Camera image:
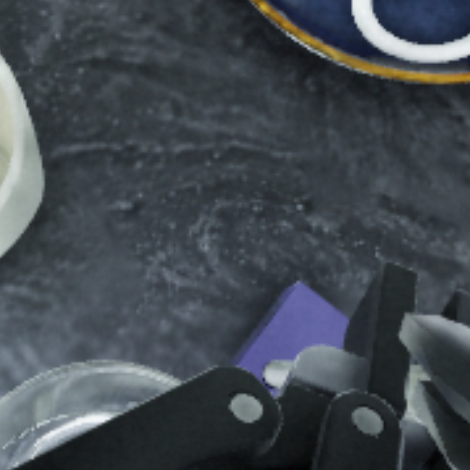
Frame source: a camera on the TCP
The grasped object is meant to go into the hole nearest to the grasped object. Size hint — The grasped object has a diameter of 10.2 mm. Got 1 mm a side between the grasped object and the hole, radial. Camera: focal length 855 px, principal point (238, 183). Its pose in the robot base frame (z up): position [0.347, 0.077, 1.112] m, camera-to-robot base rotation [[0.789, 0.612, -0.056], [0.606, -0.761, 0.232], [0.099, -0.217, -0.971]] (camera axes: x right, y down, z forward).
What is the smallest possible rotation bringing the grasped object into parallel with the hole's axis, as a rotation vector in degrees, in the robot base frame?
[-1, 0, 0]

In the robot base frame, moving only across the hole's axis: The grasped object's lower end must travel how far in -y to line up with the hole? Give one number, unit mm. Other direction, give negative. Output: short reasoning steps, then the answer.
Move right ≈ 0.3 mm, along [0.79, 0.61, 0.00]
Move down in the image ≈ 0.7 mm, along [0.61, -0.79, 0.00]
y: 0.3 × 0.61 + 0.7 × -0.79 = -0.4 mm
So: 0.4

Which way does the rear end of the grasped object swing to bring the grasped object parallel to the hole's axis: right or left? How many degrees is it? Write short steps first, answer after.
Leading end at (276, 373)
50 mm back along its center line: (294, 376)
If it were straight, that would be at (297, 373)
The difference has a component of 2.4 px left
At about 2.88 px/mm, that's 2.4 / 2.88 = 0.8 mm
Its rear end leans asin(0.8 / 50) = 1° that way, so its leading end points right
So: right, 1°

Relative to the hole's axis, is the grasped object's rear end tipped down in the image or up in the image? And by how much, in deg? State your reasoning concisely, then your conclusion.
Leading end at (276, 373)
50 mm back along its center line: (294, 376)
If it were straight, that would be at (297, 373)
The difference has a component of 2.8 px down in the image
At about 2.98 px/mm, that's 2.8 / 2.98 = 0.9 mm
Its rear end leans asin(0.9 / 50) = 1° that way, so its leading end points up in the image
So: down, 1°

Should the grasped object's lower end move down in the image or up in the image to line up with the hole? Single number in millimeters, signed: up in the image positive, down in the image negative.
-0.7

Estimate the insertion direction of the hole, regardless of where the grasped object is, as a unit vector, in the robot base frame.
[0.00, 0.00, -1.00]

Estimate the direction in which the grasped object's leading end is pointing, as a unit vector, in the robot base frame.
[0.00, 0.03, -1.00]
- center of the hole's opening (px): (277, 375)
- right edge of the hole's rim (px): (292, 375)
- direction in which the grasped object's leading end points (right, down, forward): [-0.08, 0.20, 0.98]
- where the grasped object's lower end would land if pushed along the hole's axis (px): (276, 373)
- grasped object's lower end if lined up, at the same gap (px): (277, 375)
